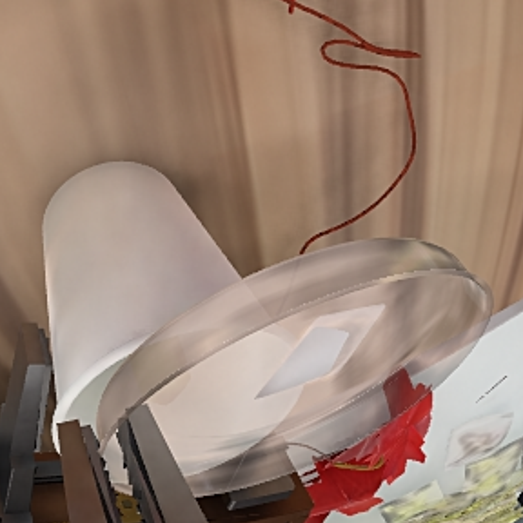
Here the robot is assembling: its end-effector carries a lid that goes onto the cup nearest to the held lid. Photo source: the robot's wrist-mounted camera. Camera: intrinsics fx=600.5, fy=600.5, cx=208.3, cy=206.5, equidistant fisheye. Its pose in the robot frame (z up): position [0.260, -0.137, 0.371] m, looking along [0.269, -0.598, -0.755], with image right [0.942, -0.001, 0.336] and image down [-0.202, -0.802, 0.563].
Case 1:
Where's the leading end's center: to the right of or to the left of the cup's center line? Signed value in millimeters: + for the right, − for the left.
+26.9
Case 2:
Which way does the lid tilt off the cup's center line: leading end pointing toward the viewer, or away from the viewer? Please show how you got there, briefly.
Leading end at [288, 368]
10 mm back along its center line: [306, 407]
If it were straight, that would be at [308, 403]
The difference has a component of 3.6 px away from the viewer
At about 2.22 px/mm, that's 3.6 / 2.22 = 1.6 mm
Its tail end leans asin(1.6 / 10) = 9° that way, so its leading end points toward the viewer
Answer: Toward
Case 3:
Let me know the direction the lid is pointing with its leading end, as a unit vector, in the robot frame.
[0.01, 0.17, -0.99]
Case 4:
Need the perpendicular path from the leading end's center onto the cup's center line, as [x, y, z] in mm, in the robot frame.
[-19.9, -28.7, 0.0]
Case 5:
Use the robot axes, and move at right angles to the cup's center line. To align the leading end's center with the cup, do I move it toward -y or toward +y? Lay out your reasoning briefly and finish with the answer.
Move to the right ≈ -26.9 mm, along [0.96, 0.27, 0.00]
Move away from the viewer ≈ 22.2 mm, along [0.27, -0.96, 0.00]
y: -26.9 × 0.27 + 22.2 × -0.96 = -28.6 mm
Answer: -y
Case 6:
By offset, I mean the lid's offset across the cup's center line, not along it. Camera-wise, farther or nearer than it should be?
Nearer
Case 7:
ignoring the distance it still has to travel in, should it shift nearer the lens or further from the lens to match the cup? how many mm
further from the lens, 22.2 mm
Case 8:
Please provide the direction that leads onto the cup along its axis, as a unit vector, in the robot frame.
[0.00, 0.00, -1.00]
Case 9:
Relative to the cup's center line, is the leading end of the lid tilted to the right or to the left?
Right
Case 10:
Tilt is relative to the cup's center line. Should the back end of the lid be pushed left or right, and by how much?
Right, 3°
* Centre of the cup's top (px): [186, 416]
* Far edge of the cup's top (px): [219, 466]
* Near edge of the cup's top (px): [139, 341]
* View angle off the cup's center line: 58°
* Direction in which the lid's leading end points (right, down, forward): [-0.32, -0.69, 0.65]
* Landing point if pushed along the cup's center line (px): [263, 325]
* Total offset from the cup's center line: 34.9 mm
